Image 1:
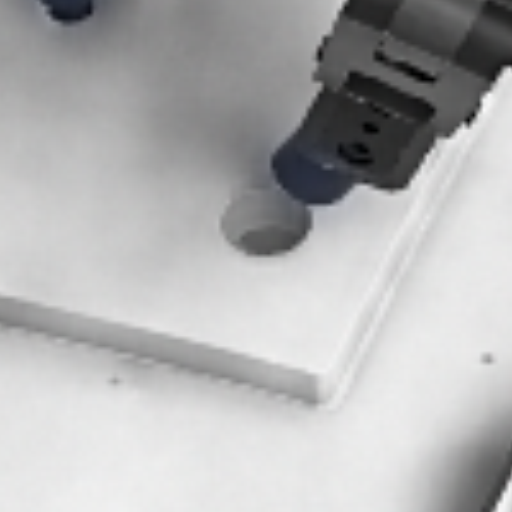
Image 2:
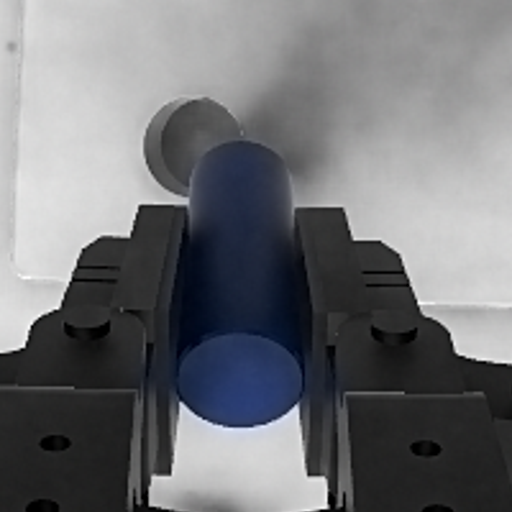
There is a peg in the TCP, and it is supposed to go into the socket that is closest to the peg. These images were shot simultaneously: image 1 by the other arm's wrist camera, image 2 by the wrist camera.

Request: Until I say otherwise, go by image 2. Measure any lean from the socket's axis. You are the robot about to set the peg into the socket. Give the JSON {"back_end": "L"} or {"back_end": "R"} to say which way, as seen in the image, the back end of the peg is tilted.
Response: {"back_end": "R"}

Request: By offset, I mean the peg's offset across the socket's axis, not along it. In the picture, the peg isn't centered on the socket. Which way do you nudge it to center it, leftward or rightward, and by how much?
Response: Leftward, 9 mm

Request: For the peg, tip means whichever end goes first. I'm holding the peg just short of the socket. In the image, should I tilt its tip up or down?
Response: Down

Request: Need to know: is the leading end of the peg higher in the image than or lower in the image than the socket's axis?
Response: lower

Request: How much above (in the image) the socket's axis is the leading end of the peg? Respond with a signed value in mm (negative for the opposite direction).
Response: -6

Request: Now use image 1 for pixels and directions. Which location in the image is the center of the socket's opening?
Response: (265, 221)

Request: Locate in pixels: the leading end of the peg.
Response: (310, 173)

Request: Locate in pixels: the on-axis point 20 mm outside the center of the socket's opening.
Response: (262, 164)

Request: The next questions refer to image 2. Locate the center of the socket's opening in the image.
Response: (193, 146)

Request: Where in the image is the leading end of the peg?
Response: (241, 184)

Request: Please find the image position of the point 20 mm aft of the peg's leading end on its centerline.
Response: (240, 253)

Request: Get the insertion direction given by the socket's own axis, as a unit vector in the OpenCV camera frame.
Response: [0.10, 0.10, 0.99]

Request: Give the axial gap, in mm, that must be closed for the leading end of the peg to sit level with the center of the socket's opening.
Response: 8 mm

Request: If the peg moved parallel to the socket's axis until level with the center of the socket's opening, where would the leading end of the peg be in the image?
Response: (247, 181)

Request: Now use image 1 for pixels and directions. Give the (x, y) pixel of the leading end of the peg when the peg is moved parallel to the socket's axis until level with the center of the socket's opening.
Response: (310, 195)

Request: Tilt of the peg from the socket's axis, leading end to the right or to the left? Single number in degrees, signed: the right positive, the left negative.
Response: -27

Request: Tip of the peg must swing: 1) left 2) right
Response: 2
